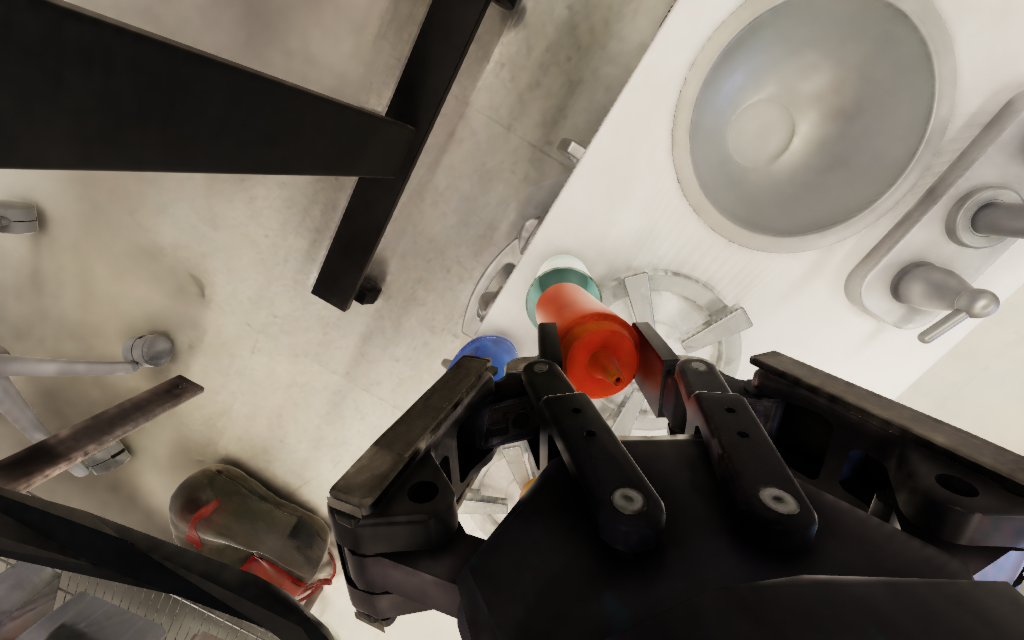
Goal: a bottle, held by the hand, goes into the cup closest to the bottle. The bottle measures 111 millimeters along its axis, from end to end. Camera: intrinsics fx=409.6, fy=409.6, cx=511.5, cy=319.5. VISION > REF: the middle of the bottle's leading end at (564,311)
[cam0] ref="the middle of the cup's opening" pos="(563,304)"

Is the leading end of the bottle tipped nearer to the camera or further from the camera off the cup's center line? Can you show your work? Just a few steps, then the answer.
Leading end at (564,311)
50 mm back along its center line: (580,333)
If it were straight, that would be at (565,342)
The difference has a component of 8.2 px nearer to the camera
At about 1.99 px/mm, that's 8.2 / 1.99 = 4.1 mm
Its tail end leans asin(4.1 / 50) = 5° that way, so its leading end points further from the camera
Answer: Further

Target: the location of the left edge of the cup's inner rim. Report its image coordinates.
(527,305)

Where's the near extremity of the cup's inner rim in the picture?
(562,268)

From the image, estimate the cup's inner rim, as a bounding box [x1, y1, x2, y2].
[527, 268, 600, 338]

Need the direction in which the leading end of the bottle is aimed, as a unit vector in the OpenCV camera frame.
[-0.03, -0.23, 0.97]

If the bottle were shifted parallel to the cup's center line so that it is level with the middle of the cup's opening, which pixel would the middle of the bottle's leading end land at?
(564,305)
